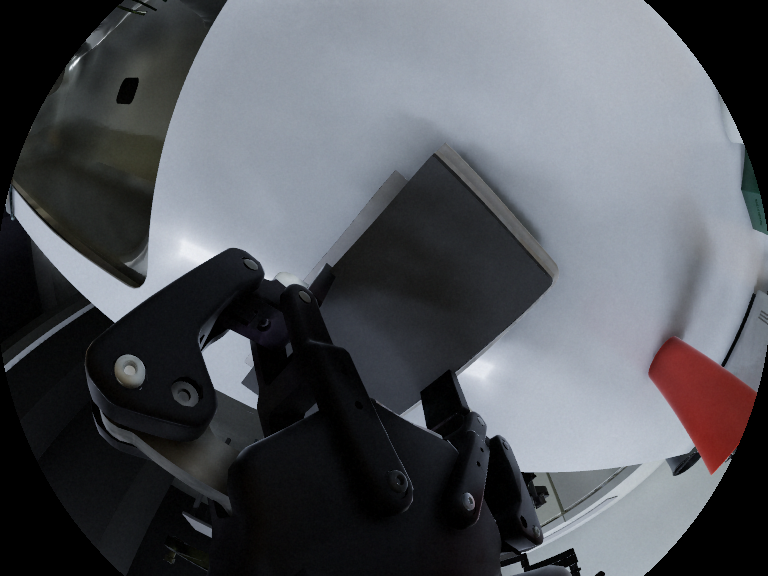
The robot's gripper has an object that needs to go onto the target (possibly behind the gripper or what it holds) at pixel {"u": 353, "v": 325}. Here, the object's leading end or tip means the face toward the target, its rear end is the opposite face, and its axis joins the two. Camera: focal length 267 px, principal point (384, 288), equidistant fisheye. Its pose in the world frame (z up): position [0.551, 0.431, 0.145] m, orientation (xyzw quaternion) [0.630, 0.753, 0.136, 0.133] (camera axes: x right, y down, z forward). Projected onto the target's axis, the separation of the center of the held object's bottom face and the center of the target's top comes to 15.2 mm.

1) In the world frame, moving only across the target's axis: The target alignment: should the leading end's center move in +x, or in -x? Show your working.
Move right ≈ -25.8 mm, along [-0.05, 1.00, 0.00]
Move away from the camera ≈ 10.6 mm, along [1.00, 0.05, 0.00]
x: -25.8 × -0.05 + 10.6 × 1.0 = 11.9 mm
Answer: +x
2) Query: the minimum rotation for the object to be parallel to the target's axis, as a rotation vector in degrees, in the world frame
[1, 1, 0]
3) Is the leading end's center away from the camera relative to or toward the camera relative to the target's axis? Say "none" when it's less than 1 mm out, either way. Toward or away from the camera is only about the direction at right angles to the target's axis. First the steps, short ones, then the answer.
Leading end at (397, 328), target at (353, 325)
Gap along the axis ≈ 15.2 mm
Pushed straight on, it lands at (396, 315)
Its miss has a component of 15.0 px toward the camera
Scale that way ≈ 1.41 px/mm
Offset = 15.0 / 1.41 = 10.6 mm
Answer: toward
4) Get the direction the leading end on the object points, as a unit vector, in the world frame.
[0.02, -0.02, -1.00]
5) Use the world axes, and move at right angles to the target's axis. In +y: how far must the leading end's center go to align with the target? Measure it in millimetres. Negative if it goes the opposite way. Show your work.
Move right ≈ -25.8 mm, along [-0.05, 1.00, 0.00]
Move away from the camera ≈ 10.6 mm, along [1.00, 0.05, 0.00]
y: -25.8 × 1.0 + 10.6 × 0.05 = -25.3 mm
Answer: -25.3
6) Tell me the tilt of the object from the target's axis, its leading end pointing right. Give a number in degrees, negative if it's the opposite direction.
-1
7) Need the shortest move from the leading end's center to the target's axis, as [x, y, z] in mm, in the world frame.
[11.9, -25.3, 0.0]
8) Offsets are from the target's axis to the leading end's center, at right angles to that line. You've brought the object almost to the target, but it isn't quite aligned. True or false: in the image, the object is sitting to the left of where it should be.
False
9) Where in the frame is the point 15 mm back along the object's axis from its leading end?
(398, 342)
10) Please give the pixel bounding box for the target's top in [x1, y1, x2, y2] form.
[242, 165, 503, 420]
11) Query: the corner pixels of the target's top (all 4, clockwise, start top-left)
(397, 165), (503, 269), (329, 420), (242, 363)
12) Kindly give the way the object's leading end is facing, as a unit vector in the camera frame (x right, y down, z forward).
[0.00, -0.36, 0.93]
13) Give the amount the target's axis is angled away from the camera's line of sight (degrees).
31
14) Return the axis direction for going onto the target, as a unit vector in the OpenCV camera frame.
[0.03, -0.37, 0.93]
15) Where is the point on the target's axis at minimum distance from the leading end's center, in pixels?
(350, 338)
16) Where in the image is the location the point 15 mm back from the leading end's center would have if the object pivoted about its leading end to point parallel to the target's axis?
(397, 343)
